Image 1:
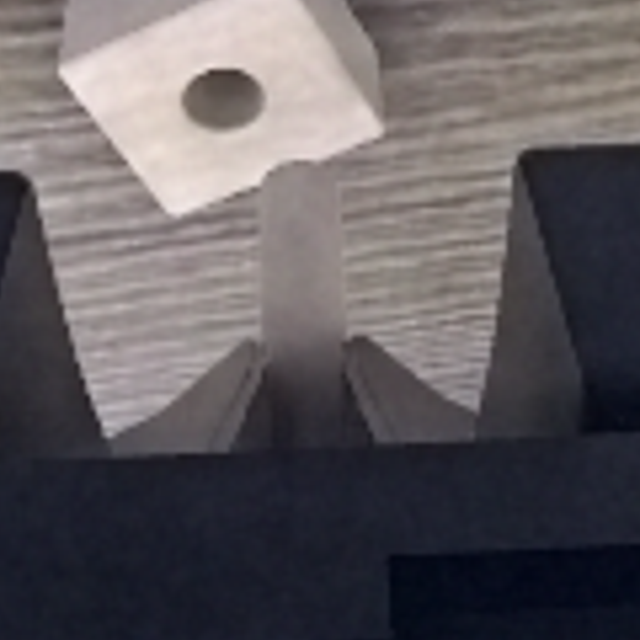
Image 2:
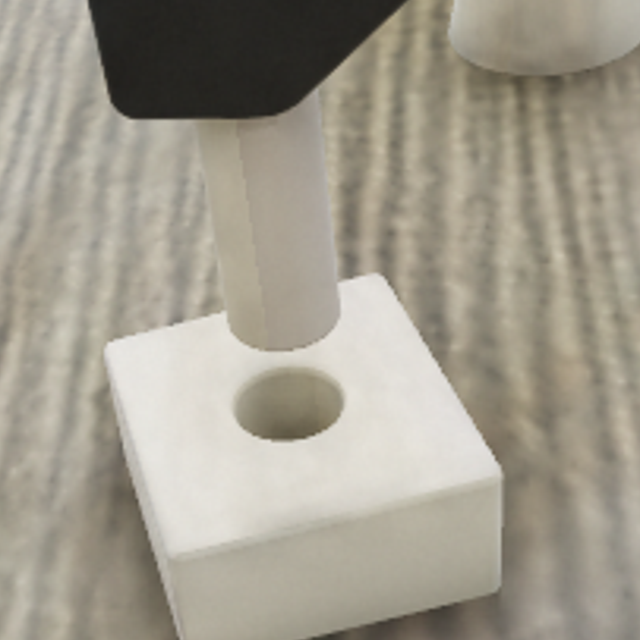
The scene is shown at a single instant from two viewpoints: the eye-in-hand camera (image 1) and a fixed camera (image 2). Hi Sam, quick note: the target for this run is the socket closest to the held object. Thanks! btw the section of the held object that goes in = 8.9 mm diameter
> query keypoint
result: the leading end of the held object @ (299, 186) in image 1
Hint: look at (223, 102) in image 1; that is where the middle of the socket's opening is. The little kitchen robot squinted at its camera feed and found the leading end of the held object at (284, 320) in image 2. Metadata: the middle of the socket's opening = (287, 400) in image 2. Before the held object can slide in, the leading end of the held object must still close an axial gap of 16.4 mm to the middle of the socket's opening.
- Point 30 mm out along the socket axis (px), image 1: (222, 304)
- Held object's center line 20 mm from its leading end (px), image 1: (302, 338)
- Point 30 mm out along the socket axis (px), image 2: (257, 115)
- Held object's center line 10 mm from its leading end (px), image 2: (271, 216)
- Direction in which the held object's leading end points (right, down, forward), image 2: [0.23, 0.74, 0.63]
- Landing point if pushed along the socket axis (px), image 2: (299, 467)
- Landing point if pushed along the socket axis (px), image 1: (294, 83)
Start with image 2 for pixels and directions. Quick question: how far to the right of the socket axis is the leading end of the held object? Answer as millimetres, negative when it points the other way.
0.4
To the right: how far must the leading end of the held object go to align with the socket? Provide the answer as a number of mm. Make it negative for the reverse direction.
-0.4
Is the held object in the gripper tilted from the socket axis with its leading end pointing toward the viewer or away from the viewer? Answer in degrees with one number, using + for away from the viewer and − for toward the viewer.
-1
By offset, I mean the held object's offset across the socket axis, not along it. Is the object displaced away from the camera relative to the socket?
No
